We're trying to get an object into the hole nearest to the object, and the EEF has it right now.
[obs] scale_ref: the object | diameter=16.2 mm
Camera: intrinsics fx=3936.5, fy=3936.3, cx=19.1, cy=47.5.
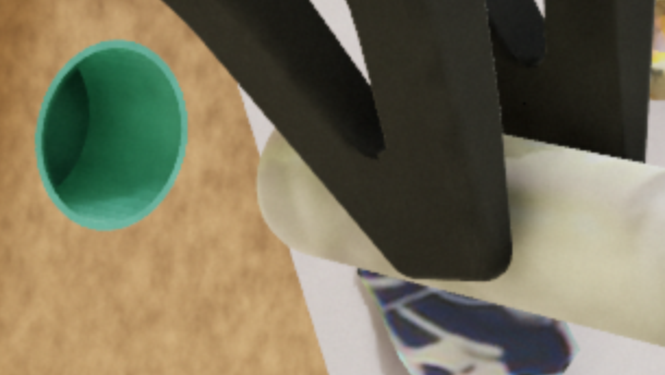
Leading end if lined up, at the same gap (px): (270, 163)
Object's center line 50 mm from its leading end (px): (650, 253)
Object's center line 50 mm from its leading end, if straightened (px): (649, 233)
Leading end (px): (303, 172)

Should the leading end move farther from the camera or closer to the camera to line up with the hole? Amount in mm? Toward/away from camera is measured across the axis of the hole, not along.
Closer, 4.5 mm

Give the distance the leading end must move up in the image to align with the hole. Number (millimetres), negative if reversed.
0.4

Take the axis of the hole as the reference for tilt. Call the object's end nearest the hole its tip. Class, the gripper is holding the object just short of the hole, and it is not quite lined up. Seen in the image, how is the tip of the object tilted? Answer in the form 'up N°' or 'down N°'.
up 2°
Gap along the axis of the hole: 26.8 mm
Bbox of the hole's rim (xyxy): [41, 48, 181, 221]
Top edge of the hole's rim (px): (127, 48)
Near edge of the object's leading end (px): (250, 163)

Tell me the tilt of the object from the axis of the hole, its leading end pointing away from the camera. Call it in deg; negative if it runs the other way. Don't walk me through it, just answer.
-1

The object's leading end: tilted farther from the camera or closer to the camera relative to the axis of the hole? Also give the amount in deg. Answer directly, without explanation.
Closer, 1°
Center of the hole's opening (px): (112, 135)
